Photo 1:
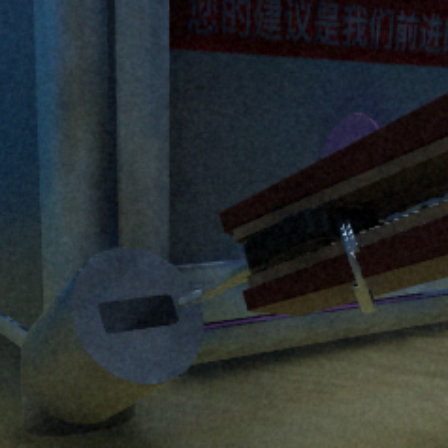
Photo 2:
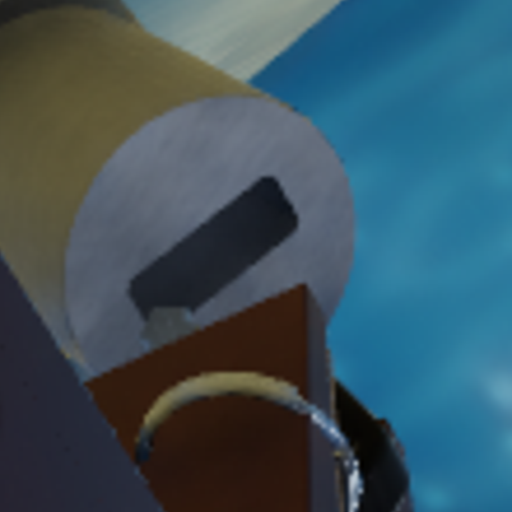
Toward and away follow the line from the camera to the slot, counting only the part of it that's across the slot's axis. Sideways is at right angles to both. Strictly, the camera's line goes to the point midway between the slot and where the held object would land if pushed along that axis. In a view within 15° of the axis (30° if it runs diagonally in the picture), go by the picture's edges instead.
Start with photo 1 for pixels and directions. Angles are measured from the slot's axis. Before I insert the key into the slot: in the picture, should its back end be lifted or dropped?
Lifted
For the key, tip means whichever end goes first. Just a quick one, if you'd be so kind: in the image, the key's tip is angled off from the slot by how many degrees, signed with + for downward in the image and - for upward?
-9°
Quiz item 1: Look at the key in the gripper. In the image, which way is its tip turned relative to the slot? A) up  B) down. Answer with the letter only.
A
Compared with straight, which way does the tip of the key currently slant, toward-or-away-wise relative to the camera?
Toward the camera
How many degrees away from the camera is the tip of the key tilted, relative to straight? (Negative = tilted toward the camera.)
-9°
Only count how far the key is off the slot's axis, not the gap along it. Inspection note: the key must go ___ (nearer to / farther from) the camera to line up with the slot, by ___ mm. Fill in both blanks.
Nearer to, 6.9 mm
